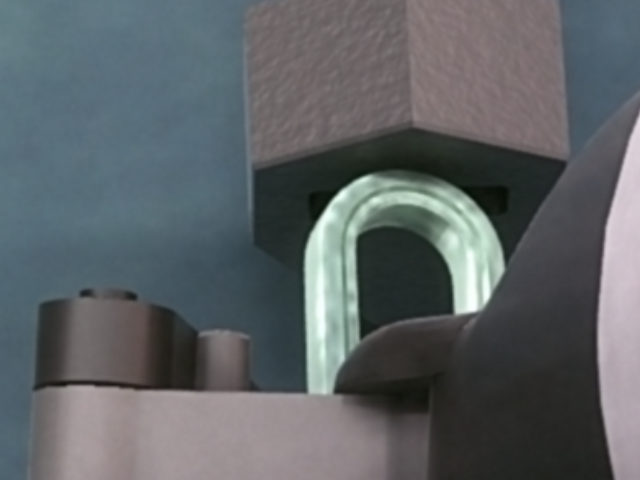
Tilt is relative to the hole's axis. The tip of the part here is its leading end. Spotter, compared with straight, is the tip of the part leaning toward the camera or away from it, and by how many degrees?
Away from the camera, 2°
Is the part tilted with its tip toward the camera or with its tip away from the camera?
It's tilted 2° with its tip away from the camera.
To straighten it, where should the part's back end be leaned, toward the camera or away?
It should be leaned away from the camera.
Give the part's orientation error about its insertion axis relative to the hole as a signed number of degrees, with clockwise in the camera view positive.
16°
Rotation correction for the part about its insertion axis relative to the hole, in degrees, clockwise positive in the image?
-16
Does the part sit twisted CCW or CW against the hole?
It sits twisted 16° CW.
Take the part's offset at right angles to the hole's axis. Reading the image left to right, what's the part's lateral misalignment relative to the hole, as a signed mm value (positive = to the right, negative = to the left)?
-0.7 mm
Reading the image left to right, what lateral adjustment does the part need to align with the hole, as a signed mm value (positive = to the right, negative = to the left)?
+0.7 mm
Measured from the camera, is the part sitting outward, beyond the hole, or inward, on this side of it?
Inward
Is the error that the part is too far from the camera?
No
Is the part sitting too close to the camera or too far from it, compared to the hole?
Too close
